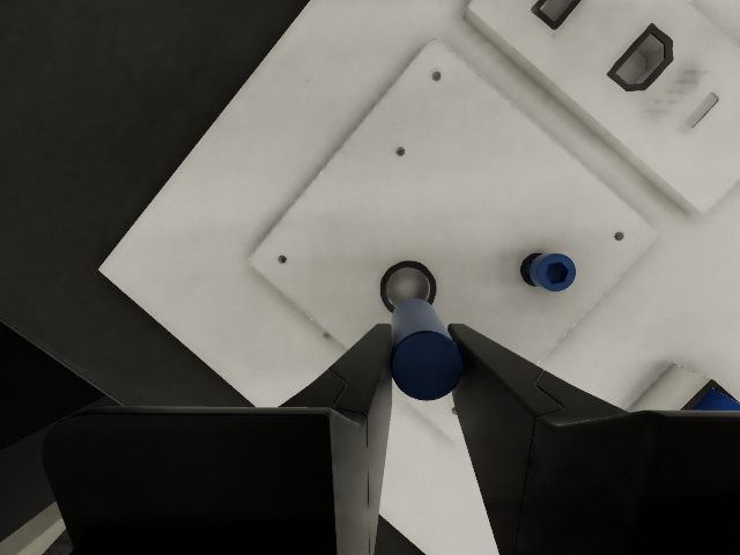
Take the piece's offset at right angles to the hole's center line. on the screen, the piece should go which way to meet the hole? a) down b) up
b

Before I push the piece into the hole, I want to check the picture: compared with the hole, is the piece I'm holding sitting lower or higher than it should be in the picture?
lower

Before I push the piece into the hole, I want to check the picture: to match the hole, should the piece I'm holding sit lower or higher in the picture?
higher

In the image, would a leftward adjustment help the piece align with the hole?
Yes

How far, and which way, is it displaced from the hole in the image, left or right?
1.6 mm right

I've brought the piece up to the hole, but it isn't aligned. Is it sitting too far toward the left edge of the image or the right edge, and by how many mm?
The right edge, 1.6 mm
